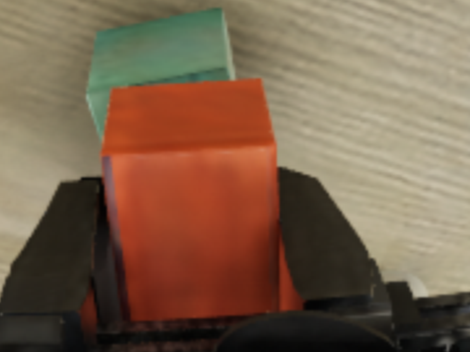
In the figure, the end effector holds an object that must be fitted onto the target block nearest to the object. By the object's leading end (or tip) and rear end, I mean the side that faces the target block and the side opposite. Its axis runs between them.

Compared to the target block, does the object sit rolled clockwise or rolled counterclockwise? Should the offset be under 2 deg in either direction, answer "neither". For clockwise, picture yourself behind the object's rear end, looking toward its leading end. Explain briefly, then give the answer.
Across its leading end, its midline runs from (125, 213) to (267, 204)
Matched to the target block, that would run from (126, 222) to (266, 195)
So it's rolled about 9° clockwise
So: Clockwise
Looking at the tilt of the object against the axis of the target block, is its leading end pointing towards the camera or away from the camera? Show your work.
Leading end at (196, 209)
20 mm back along its center line: (197, 259)
If it were straight, that would be at (197, 272)
The difference has a component of 11.4 px towards the camera
At about 3.69 px/mm, that's 11.4 / 3.69 = 3.1 mm
Its rear end leans asin(3.1 / 20) = 9° that way, so its leading end points away from the camera
So: Away
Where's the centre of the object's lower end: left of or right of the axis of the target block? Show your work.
Leading end at (196, 209), target block at (187, 193)
Gap along the axis ≈ 6.2 mm
Pushed straight on, it lands at (195, 192)
Its miss has a component of 8.3 px right
Scale that way ≈ 4.5 px/mm
Offset = 8.3 / 4.5 = 1.8 mm
So: Right
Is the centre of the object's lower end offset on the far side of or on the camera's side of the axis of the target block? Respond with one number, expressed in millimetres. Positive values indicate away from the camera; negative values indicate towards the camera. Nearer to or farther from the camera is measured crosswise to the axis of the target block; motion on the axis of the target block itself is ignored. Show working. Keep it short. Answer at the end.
Leading end at (196, 209), target block at (187, 193)
Gap along the axis ≈ 6.2 mm
Pushed straight on, it lands at (195, 192)
Its miss has a component of 1.2 px towards the camera
Scale that way ≈ 3.54 px/mm
Offset = 1.2 / 3.54 = 0.3 mm
So: -0.3
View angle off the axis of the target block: 38 deg
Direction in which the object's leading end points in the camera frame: [-0.01, -0.32, 0.95]
